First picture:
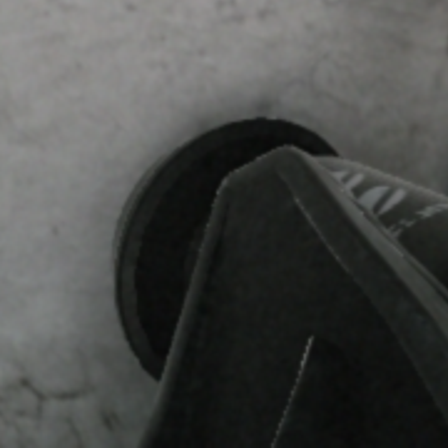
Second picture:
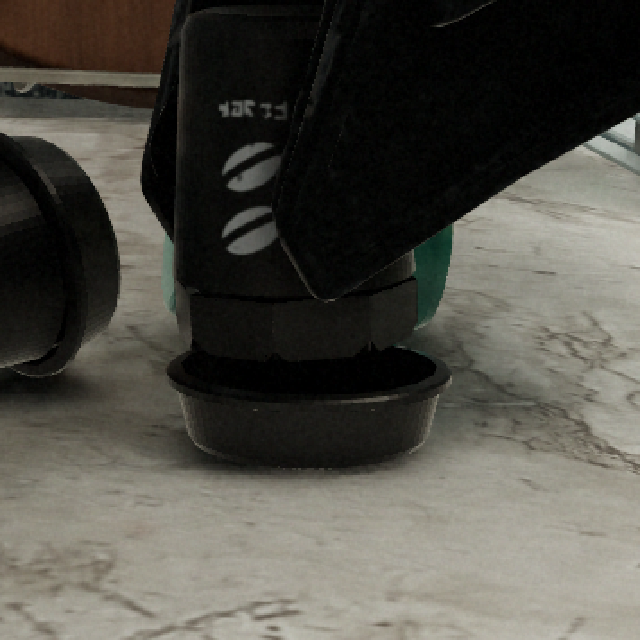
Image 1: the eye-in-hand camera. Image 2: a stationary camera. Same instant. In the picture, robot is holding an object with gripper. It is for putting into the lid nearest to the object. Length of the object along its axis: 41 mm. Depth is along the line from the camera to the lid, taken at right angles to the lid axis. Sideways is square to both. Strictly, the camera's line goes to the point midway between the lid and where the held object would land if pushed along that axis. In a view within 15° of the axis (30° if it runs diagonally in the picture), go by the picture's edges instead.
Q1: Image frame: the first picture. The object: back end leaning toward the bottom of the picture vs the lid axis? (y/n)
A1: No

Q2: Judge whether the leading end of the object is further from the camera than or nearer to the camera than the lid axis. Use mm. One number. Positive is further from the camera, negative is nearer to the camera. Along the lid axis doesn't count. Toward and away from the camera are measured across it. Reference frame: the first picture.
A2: 2.8

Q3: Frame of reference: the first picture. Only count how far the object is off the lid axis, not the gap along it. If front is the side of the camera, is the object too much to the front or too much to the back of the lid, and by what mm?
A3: Too much to the back, 2.8 mm.
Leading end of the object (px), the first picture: (286, 272)
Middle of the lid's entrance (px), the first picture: (252, 261)
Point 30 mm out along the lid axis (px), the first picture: (395, 333)
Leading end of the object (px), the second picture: (296, 332)
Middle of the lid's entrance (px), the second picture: (310, 365)
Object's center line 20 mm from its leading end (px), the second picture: (291, 179)
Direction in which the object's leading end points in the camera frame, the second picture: [-0.01, 0.96, 0.27]
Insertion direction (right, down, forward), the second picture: [-0.05, 0.97, 0.23]
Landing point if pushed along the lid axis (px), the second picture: (296, 361)
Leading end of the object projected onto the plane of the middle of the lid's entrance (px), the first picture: (270, 264)
